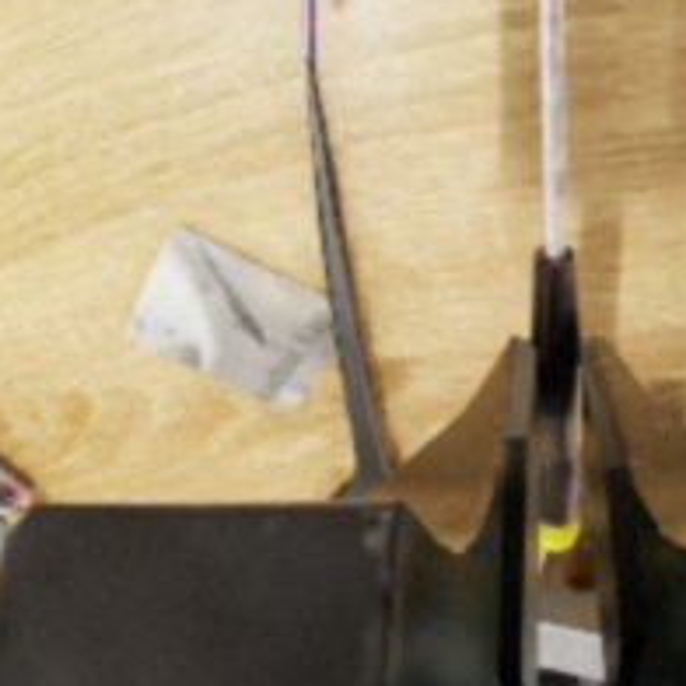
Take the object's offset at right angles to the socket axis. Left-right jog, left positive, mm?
-6.2 mm

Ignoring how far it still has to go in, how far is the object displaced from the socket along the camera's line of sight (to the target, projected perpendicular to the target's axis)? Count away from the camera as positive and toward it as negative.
+5.9 mm

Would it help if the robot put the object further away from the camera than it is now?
No

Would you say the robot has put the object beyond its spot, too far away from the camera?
Yes
